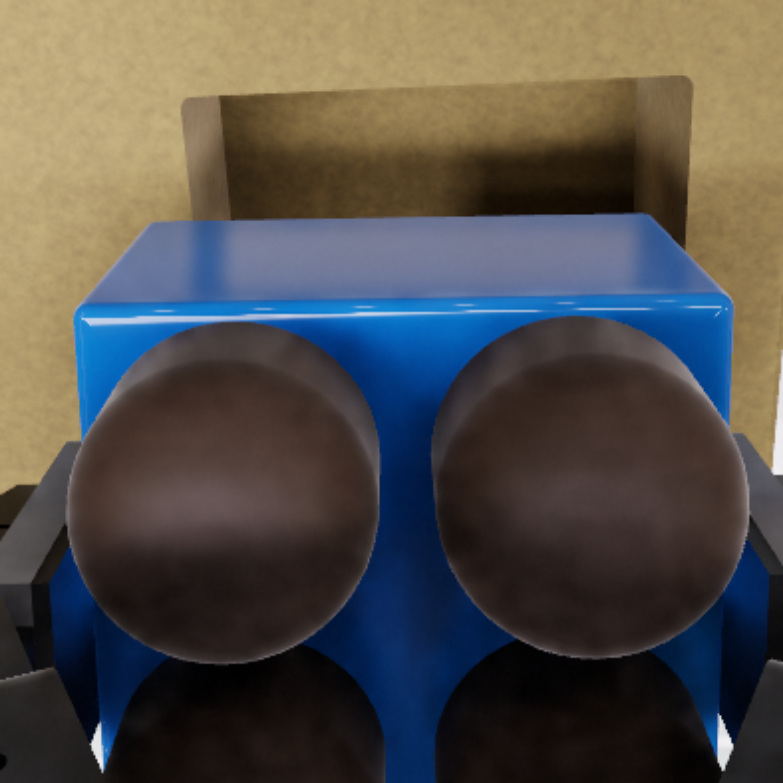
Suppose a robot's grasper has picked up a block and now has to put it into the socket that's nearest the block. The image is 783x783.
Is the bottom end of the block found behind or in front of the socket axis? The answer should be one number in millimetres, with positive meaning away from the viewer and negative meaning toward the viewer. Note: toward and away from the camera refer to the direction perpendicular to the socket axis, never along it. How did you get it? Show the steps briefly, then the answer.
Leading end at (402, 457), socket at (442, 314)
Gap along the axis ≈ 16.5 mm
Pushed straight in, it lands at (400, 389)
Its miss has a component of 71.7 px away from the viewer
Scale that way ≈ 6.49 px/mm
Offset = 71.7 / 6.49 = 11.0 mm
Answer: +11.0
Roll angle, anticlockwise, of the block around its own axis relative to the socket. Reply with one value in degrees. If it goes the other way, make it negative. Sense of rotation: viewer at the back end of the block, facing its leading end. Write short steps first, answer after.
Across its leading end, its midline runs from (157, 461) to (648, 453)
Matched to the socket, that would run from (157, 467) to (648, 447)
So it's rolled about 2° clockwise
Answer: -2
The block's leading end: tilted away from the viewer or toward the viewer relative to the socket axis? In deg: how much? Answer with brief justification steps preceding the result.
If it were straight, the block would be seen about 34° from end-on
It's seen about 22° from end-on
Its back end leans 34 - 22 = 12° toward the viewer, so its leading end points away from the viewer
Answer: 12° away
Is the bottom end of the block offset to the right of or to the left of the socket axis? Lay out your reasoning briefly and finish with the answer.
Leading end at (402, 457), socket at (442, 314)
Gap along the axis ≈ 16.5 mm
Pushed straight in, it lands at (400, 389)
Its miss has a component of 47.5 px to the left
Scale that way ≈ 7.4 px/mm
Offset = 47.5 / 7.4 = 6.4 mm
Answer: left
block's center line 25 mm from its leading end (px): (405, 546)
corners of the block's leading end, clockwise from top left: (144, 221), (654, 212), (643, 677), (169, 684)
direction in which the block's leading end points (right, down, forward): [0.00, -0.20, 0.98]
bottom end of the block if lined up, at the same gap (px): (449, 377)
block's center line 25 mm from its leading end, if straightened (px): (407, 587)
